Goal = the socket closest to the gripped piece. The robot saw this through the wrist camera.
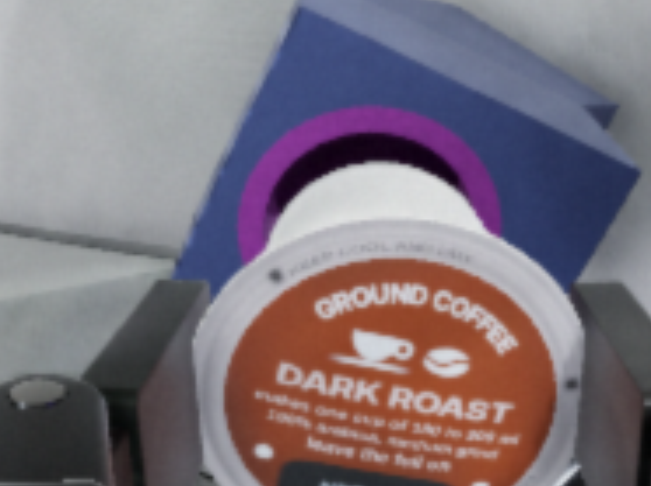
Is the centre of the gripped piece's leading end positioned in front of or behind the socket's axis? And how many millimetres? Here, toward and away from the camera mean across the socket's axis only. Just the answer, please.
6.1 mm in front

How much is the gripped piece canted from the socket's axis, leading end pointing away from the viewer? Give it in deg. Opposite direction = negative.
3

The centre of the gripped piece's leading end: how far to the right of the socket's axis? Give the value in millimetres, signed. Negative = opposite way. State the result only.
1.0

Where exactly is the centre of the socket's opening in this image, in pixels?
[369, 233]

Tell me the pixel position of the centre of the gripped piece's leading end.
[378, 265]

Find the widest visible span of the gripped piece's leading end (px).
221

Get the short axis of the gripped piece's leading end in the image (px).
200

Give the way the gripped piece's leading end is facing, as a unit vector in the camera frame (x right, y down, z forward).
[-0.09, -0.19, 0.98]

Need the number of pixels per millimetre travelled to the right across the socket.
5.1

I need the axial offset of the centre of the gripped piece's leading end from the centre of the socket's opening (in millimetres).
27.1

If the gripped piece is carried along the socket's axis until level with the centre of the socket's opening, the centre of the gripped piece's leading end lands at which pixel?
[372, 204]

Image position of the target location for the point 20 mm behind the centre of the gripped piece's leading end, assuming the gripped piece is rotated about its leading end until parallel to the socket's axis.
[384, 324]

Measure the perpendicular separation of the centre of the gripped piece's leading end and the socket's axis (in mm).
6.2

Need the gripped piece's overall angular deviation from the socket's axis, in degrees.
3
